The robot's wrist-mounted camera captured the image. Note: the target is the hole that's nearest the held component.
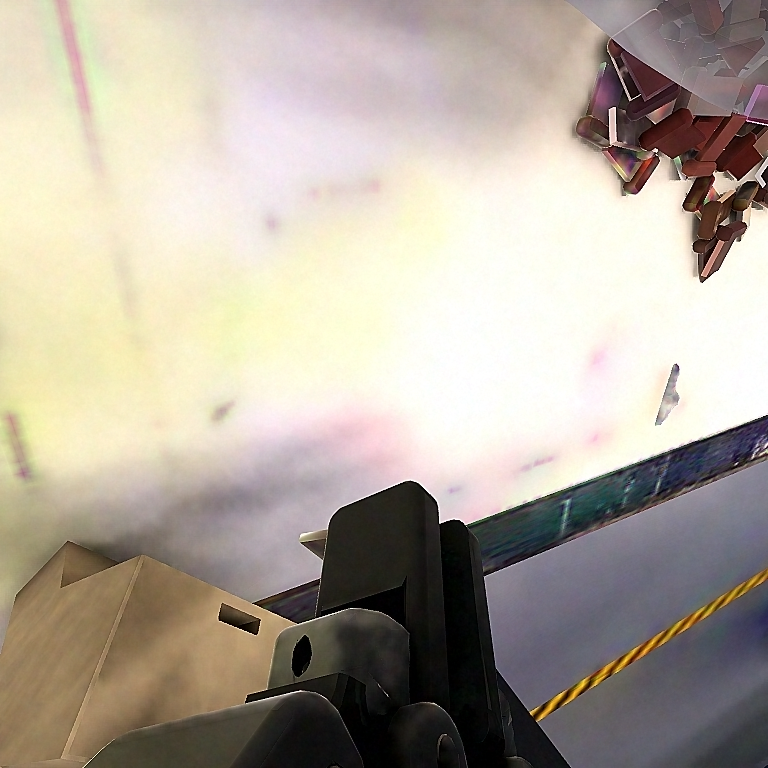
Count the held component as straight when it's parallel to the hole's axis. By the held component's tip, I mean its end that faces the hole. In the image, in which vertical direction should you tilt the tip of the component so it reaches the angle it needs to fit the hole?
Down
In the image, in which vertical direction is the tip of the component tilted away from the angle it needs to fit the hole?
Up
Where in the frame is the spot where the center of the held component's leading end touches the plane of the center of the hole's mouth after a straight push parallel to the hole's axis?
(262, 566)
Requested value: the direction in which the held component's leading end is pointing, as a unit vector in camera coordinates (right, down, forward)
[-0.82, 0.28, 0.50]
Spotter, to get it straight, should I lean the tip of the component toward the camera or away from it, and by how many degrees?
Toward the camera, 2.9°
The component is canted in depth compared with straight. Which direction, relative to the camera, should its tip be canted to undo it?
Toward the camera
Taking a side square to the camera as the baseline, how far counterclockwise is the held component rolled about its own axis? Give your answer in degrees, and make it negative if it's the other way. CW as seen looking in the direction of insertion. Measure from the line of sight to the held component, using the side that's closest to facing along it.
-32.6
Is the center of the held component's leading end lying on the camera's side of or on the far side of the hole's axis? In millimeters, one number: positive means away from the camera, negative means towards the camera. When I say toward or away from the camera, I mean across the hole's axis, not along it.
9.4
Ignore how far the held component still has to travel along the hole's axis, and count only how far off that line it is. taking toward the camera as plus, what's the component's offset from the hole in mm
-9.4 mm
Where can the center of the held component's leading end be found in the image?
(313, 548)
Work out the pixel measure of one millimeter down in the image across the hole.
4.9
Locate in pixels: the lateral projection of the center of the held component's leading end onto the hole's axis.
(295, 604)
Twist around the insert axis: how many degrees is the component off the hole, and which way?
4.9°, clockwise
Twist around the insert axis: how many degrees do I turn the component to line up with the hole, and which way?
4.9°, counterclockwise
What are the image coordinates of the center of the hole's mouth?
(240, 619)
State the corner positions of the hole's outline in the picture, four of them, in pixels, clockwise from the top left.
(221, 602), (260, 619), (257, 635), (217, 619)
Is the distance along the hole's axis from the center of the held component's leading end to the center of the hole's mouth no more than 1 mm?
No
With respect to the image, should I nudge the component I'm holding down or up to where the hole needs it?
down
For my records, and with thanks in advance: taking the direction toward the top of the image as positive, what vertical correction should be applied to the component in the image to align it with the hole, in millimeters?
-9.7 mm
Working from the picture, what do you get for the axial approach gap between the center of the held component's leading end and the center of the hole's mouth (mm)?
16.5 mm
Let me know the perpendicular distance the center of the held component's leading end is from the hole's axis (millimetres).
13.5 mm
